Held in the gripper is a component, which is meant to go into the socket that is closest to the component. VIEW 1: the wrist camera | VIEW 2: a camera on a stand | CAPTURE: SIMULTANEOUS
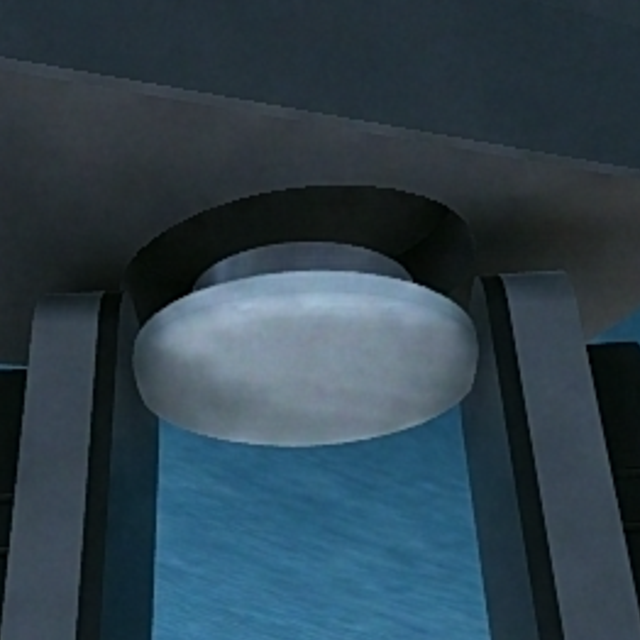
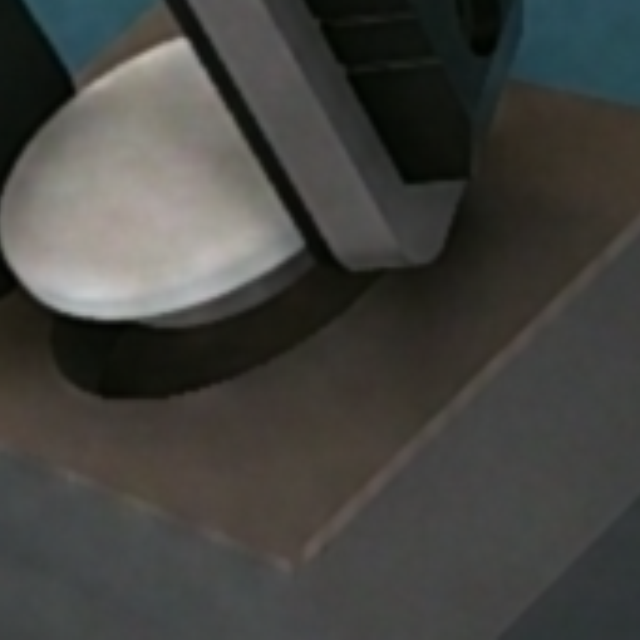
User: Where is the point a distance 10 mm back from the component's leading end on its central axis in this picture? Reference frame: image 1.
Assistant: (307, 404)

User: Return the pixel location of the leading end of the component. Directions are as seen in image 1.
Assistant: (302, 297)

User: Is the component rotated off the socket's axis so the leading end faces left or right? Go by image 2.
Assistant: Left

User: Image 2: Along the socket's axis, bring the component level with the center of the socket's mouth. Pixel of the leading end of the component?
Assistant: (237, 252)

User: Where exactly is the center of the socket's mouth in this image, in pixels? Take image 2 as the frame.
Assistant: (238, 252)

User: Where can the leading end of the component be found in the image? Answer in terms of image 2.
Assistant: (227, 235)

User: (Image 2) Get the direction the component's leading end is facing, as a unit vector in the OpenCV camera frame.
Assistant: [0.38, 0.72, 0.58]

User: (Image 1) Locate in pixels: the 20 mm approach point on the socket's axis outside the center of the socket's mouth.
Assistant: (331, 502)

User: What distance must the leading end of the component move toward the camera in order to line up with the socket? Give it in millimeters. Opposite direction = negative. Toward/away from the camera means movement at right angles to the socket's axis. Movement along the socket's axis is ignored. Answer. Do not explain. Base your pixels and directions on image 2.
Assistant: +0.1

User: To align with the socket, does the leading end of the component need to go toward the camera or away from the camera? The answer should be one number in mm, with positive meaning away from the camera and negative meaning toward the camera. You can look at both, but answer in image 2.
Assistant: -0.1

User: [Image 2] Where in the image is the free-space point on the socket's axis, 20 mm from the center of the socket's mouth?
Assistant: (106, 37)

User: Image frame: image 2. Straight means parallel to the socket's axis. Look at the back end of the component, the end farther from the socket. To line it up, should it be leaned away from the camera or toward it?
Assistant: Away

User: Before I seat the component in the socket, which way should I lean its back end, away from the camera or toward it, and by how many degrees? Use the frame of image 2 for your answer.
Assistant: Away from the camera, by 4.5 degrees.

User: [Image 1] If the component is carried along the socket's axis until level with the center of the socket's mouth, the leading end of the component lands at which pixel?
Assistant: (299, 280)

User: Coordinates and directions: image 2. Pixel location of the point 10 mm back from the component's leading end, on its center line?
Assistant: (171, 129)

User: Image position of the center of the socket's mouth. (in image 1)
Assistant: (298, 280)
